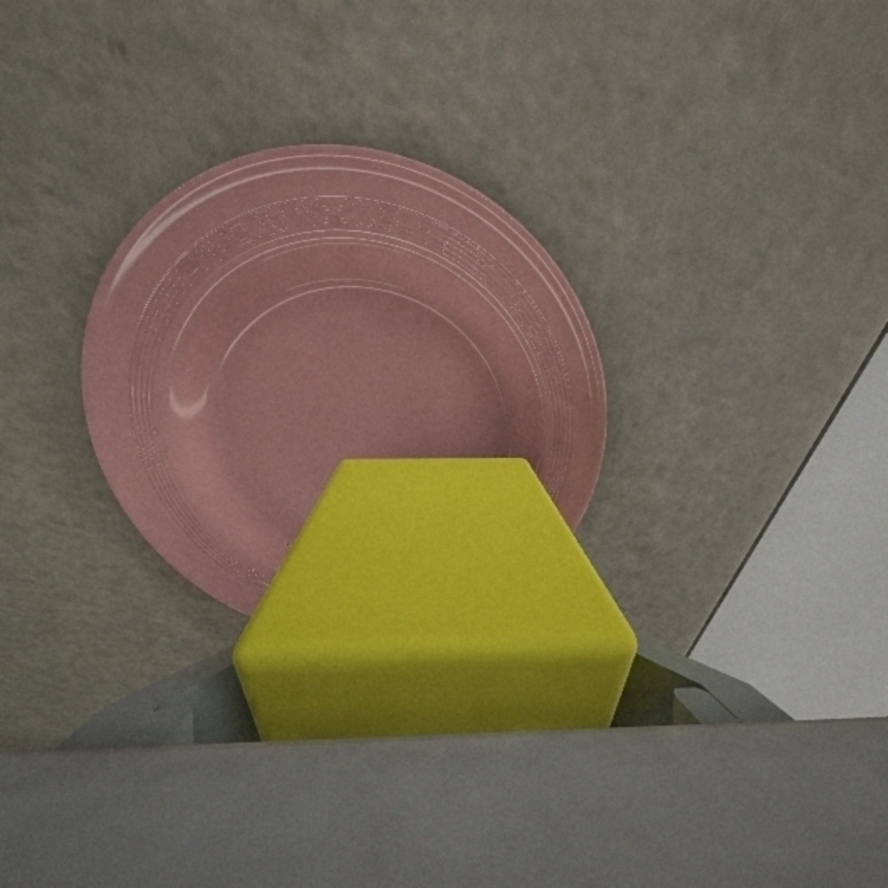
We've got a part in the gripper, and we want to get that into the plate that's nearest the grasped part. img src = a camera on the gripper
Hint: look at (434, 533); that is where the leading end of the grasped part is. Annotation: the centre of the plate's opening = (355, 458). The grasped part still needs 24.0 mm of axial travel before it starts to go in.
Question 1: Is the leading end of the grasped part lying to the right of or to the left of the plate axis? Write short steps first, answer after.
Leading end at (434, 533), plate at (355, 458)
Gap along the axis ≈ 24.0 mm
Pushed straight in, it lands at (434, 499)
Its miss has a component of 85.9 px to the right
Scale that way ≈ 2.46 px/mm
Offset = 85.9 / 2.46 = 34.9 mm
Final answer: right

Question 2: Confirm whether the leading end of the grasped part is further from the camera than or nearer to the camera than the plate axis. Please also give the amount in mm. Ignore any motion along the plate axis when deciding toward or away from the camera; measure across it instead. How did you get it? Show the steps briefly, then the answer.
Leading end at (434, 533), plate at (355, 458)
Gap along the axis ≈ 24.0 mm
Pushed straight in, it lands at (434, 499)
Its miss has a component of 23.2 px further from the camera
Scale that way ≈ 2.2 px/mm
Offset = 23.2 / 2.2 = 10.5 mm
Final answer: further, 10.5 mm

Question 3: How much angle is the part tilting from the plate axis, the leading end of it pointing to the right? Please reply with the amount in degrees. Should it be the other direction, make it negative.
-1

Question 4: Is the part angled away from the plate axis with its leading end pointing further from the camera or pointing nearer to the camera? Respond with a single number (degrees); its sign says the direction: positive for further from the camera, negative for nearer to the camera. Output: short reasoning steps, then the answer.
If it were straight, the part would be seen about 35° from end-on
It's seen about 38° from end-on
Its tail end leans 38 - 35 = 3° further from the camera, so its leading end points nearer to the camera
Final answer: -3
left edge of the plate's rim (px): (89, 398)
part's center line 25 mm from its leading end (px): (435, 590)
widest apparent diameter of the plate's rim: 520 px
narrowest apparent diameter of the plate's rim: 466 px
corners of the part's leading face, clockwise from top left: (340, 457), (526, 455), (509, 594), (358, 598)
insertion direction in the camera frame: [-0.03, -0.34, 0.94]
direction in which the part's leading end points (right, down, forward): [-0.04, -0.39, 0.92]
